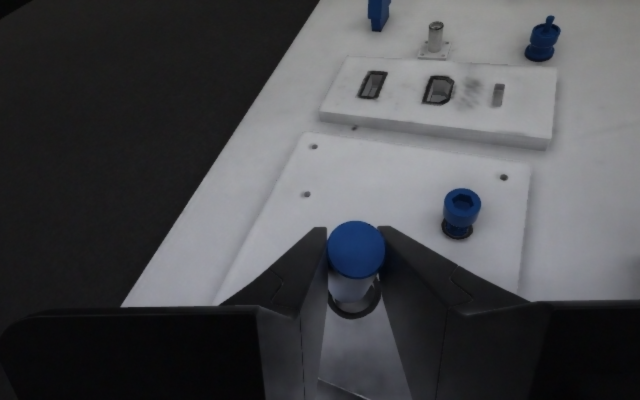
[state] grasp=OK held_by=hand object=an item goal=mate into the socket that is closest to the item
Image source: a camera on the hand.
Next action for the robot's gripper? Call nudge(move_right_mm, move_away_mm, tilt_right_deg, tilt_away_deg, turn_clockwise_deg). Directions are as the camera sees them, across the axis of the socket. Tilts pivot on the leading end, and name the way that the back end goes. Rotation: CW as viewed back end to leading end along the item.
nudge(0.8, -2.9, -6, 14, 0)
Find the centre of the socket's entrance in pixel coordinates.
(353,290)
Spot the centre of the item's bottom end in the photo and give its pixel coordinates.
(347,282)
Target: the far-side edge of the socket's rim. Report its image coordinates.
(345,271)
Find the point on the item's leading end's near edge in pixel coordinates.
(354,302)
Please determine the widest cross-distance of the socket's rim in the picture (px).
43 px
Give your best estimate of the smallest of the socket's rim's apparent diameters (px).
42 px
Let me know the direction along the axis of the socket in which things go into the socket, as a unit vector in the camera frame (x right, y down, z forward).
[0.20, 0.55, 0.81]
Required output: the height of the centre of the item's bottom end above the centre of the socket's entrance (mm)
2.7 mm
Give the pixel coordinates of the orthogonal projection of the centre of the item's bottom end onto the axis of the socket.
(352,288)
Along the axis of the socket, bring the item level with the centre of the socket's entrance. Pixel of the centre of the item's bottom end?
(348,285)
